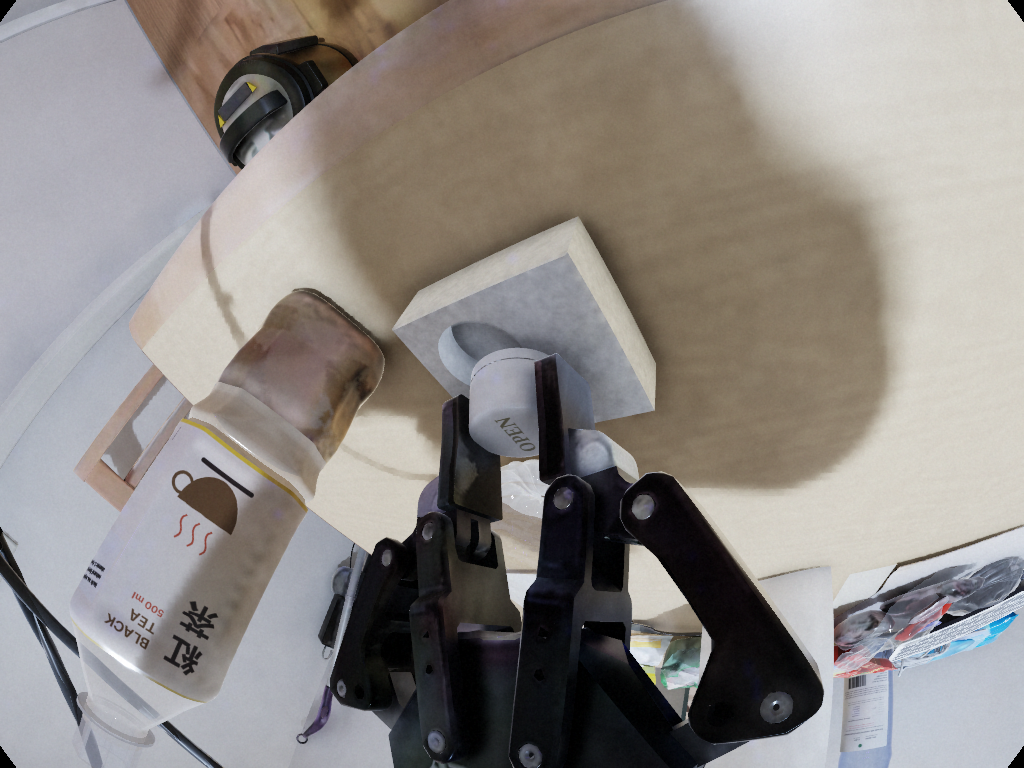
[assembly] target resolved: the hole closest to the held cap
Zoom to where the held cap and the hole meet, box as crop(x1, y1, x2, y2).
crop(360, 210, 680, 530)
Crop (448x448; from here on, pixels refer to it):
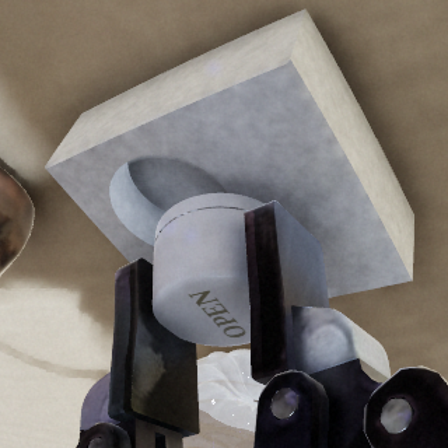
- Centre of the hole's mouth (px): [171, 207]
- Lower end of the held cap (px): [221, 238]
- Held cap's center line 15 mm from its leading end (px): [220, 291]
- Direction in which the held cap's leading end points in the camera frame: [0.03, -0.79, 0.62]
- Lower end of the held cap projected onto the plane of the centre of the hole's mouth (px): [225, 226]
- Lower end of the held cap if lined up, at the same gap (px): [165, 219]
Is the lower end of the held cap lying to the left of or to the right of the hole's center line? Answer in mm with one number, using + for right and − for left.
13.8
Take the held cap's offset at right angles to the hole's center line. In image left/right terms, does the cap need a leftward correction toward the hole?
Yes
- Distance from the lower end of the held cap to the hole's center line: 13.8 mm
